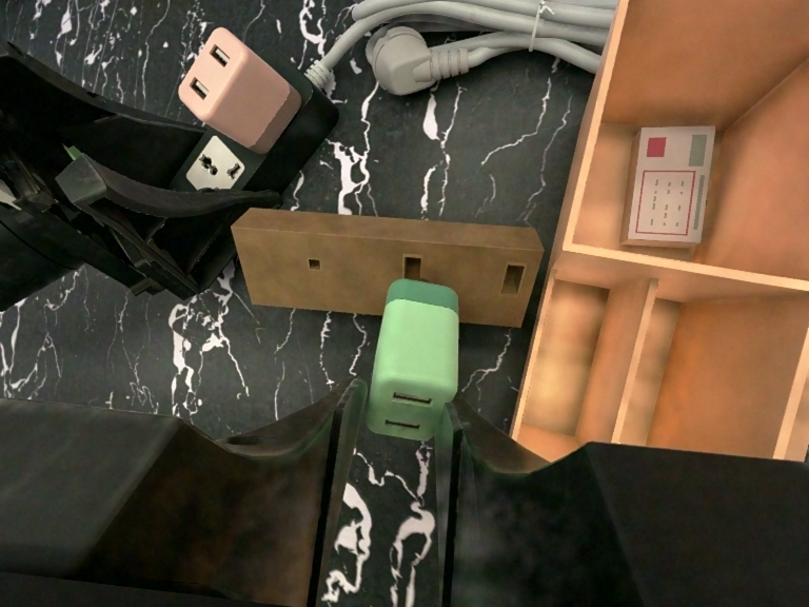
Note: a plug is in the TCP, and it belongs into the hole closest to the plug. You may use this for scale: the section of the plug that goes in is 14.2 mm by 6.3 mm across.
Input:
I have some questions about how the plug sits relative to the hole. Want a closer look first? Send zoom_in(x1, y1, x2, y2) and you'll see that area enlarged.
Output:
zoom_in(320, 210, 500, 390)
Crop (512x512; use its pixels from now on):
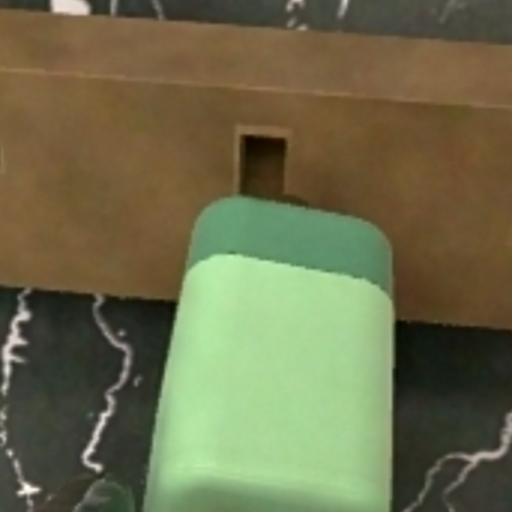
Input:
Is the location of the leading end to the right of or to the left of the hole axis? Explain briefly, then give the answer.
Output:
Leading end at (279, 226), hole at (261, 177)
Gap along the axis ≈ 4.0 mm
Pushed straight in, it lands at (281, 212)
Its miss has a component of 24.3 px to the right
Scale that way ≈ 6.28 px/mm
Offset = 24.3 / 6.28 = 3.9 mm
Answer: right
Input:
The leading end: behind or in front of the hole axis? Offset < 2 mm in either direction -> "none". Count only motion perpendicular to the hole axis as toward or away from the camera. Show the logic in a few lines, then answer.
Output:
Leading end at (279, 226), hole at (261, 177)
Gap along the axis ≈ 4.0 mm
Pushed straight in, it lands at (281, 212)
Its miss has a component of 32.5 px away from the viewer
Scale that way ≈ 5.24 px/mm
Offset = 32.5 / 5.24 = 6.2 mm
Answer: behind
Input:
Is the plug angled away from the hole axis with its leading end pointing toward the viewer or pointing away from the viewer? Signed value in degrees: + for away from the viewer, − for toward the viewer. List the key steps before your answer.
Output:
If it were straight, the plug would be seen about 35° from end-on
It's seen about 42° from end-on
Its tail end leans 42 - 35 = 7° away from the viewer, so its leading end points toward the viewer
Answer: -7
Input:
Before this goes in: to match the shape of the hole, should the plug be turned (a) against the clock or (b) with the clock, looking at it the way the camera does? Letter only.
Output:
a
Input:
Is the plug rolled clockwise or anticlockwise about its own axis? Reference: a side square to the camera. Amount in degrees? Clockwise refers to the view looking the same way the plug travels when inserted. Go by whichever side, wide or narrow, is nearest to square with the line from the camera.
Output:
clockwise, 8°
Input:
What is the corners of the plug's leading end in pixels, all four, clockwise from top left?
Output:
(269, 189), (309, 197), (289, 261), (252, 254)
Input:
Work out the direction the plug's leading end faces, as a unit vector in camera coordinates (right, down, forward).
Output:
[0.09, -0.70, 0.71]
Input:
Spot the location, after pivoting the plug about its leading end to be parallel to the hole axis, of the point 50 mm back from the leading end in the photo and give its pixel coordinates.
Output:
(254, 466)
